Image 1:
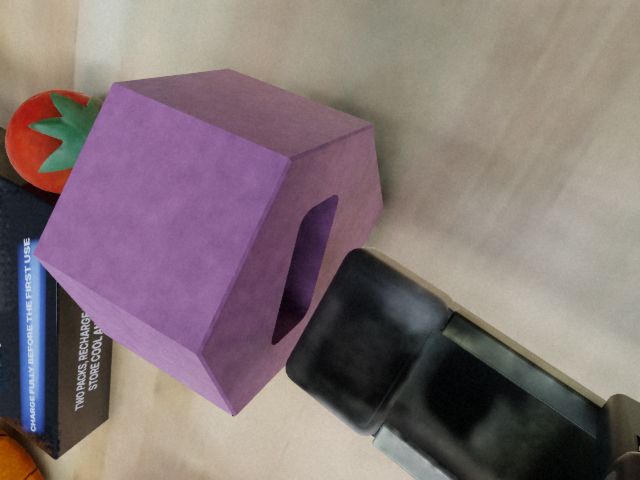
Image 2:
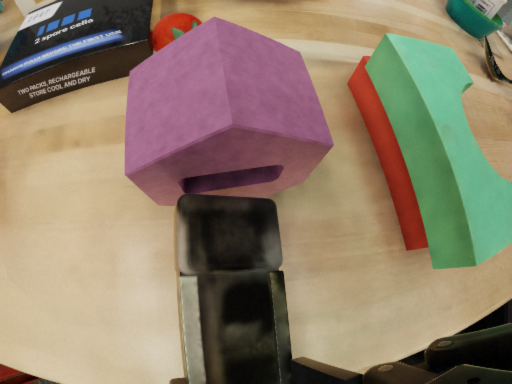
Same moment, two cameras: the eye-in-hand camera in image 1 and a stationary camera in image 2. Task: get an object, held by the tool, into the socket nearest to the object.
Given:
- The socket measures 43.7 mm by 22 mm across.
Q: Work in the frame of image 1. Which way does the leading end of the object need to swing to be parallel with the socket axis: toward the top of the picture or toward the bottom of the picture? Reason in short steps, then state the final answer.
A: Leading end at (324,304)
50 mm back along its center line: (491,425)
If it were straight, that would be at (505,399)
The difference has a component of 30.0 px toward the bottom of the picture
At about 4.28 px/mm, that's 30.0 / 4.28 = 7.0 mm
Its tail end leans asin(7.0 / 50) = 8° that way, so its leading end points toward the top of the picture
=> Down
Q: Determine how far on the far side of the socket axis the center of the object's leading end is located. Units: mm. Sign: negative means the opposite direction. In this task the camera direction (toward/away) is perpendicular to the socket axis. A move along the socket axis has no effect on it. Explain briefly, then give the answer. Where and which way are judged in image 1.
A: Image 1: leading end at (324,304), socket at (304,271)
Image 2: leading end at (225,200), socket at (231,180)
Let g be the gap along the axis, d the offset away from image 1's camera, and s the offset downward in image 1
s ≈ 5.5 mm
In image 1 it looks 8.6 mm out along the axis: 0.95 g + 0.32 d - 0.01 s = 8.6
In image 2 it looks -3.8 mm across the axis (right is positive): -0.63 d - 0.78 s = -3.8
Solving: g = 9.4 mm, d = -0.8 mm
=> -0.8
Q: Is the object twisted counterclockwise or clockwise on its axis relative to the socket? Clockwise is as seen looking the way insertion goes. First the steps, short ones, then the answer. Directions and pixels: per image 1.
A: Across its leading end, its midline runs from (292,360) to (359,244)
Matched to the socket, that would run from (303,352) to (348,248)
So it's rolled about 19° clockwise
=> Clockwise
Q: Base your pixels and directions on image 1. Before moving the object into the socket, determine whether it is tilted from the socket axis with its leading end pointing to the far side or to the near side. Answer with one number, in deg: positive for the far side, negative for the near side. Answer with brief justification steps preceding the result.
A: If it were straight, the object would be seen about 75° from end-on
It's seen about 74° from end-on
Its tail end leans 75 - 74 = 1° to the near side, so its leading end points to the far side
=> +1
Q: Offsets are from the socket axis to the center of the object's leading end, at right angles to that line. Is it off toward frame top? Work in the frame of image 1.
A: No
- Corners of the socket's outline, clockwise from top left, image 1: (301,214), (341,190), (307,315), (269,351)
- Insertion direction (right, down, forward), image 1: [-0.85, -0.41, 0.32]
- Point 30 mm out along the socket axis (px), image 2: (244,250)
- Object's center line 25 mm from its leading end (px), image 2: (229,263)
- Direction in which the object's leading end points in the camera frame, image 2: [-0.09, -0.93, 0.36]
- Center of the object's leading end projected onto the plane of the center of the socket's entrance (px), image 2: (222,178)
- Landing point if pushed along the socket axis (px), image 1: (294,289)
